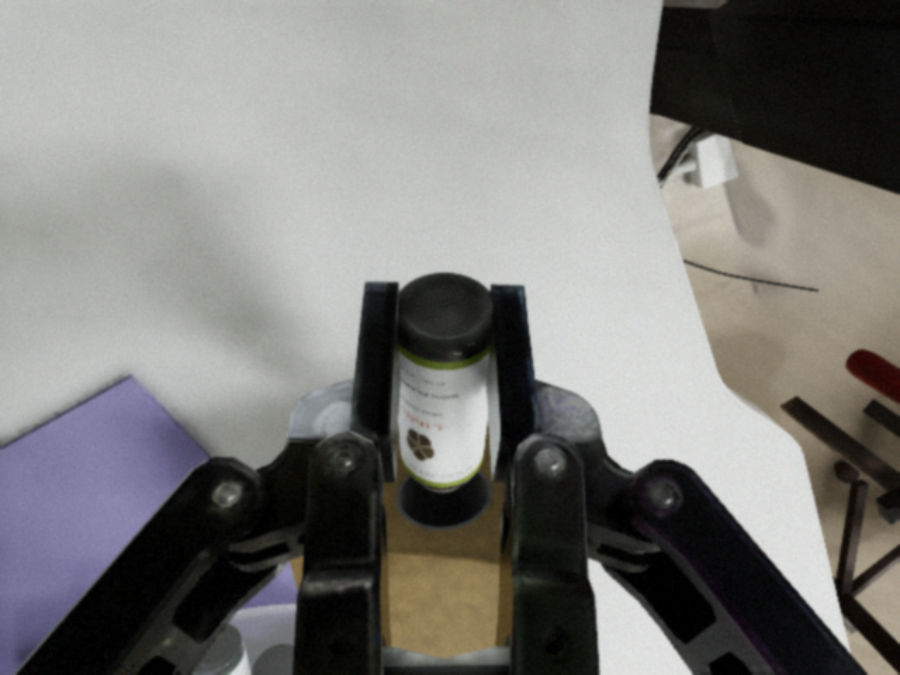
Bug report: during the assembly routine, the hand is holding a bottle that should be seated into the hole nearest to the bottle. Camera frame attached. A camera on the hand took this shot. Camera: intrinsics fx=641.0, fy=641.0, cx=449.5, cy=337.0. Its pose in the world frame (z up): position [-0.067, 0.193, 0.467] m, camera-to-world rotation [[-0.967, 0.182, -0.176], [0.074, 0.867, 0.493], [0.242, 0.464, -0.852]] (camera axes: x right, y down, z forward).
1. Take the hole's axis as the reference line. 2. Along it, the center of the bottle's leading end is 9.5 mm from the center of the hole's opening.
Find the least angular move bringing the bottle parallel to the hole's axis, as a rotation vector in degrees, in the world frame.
[20, 0, 0]
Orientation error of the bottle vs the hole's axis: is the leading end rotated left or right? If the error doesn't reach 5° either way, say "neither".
neither
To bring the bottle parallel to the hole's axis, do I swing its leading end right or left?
right
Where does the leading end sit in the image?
(441, 468)
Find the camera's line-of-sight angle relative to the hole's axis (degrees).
47°
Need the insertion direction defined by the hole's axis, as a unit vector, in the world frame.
[0.00, 1.00, 0.00]
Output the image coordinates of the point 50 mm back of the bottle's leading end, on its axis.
(443, 364)
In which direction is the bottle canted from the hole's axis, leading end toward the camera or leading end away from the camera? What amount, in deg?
away, 20°
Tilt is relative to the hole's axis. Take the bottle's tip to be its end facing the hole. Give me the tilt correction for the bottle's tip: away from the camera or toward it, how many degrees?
Toward the camera, 20°
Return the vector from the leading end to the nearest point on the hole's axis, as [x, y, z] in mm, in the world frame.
[0.2, 0.0, 0.6]
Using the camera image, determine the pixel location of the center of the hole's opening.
(444, 493)
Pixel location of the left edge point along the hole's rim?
(400, 498)
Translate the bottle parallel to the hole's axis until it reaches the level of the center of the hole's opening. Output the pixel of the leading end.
(444, 492)
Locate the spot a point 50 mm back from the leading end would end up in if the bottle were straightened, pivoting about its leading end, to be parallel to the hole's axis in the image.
(426, 320)
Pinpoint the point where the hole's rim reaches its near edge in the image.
(447, 526)
